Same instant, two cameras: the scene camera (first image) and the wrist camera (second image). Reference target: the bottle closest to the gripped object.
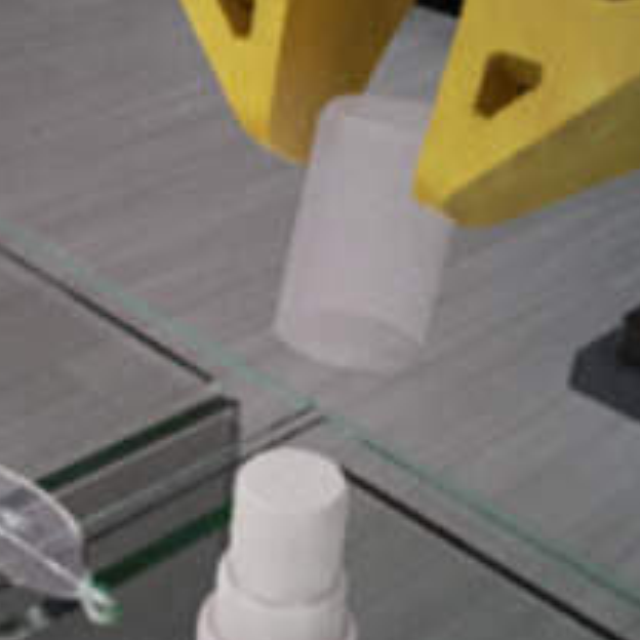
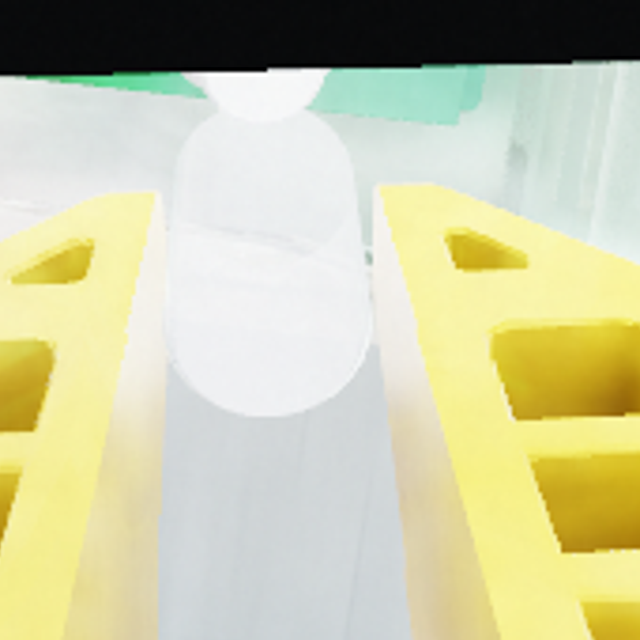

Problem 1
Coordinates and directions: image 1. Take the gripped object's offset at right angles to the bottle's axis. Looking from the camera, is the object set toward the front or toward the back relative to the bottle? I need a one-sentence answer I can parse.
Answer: It is set toward the back.

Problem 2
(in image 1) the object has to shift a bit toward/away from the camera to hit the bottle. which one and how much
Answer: toward, 6.8 mm

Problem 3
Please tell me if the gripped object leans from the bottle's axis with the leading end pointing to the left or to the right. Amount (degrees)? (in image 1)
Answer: Left, 5°

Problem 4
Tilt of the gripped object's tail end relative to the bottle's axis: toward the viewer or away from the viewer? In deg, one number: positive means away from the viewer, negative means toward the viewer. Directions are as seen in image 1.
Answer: 9

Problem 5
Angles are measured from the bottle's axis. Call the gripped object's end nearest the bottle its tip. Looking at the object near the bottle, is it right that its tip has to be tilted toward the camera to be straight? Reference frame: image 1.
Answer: No

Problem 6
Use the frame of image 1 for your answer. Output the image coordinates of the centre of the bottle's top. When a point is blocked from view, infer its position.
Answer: (293, 477)

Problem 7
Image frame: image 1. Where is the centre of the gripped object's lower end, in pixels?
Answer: (347, 337)

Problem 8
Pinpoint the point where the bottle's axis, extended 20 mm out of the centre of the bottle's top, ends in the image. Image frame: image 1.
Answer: (312, 323)

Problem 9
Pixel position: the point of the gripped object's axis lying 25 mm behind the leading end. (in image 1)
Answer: (399, 113)

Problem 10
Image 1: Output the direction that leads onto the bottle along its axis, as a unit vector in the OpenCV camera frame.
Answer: [-0.03, 0.83, 0.55]

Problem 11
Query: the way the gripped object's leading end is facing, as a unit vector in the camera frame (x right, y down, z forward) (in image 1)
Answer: [-0.14, 0.89, 0.43]

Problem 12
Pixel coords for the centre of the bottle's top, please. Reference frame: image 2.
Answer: (261, 65)

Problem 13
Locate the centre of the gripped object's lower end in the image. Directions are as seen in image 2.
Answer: (263, 185)

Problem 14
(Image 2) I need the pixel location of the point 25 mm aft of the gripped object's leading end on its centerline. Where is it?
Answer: (267, 335)

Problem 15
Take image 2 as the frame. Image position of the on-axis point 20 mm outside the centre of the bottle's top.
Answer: (263, 114)

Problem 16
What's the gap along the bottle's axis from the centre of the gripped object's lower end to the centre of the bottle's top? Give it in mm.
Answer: 14.9 mm

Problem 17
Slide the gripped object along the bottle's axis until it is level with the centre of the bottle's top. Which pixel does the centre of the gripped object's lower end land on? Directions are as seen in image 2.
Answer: (262, 142)

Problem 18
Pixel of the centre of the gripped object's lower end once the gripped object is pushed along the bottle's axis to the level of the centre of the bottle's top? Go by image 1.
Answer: (332, 447)
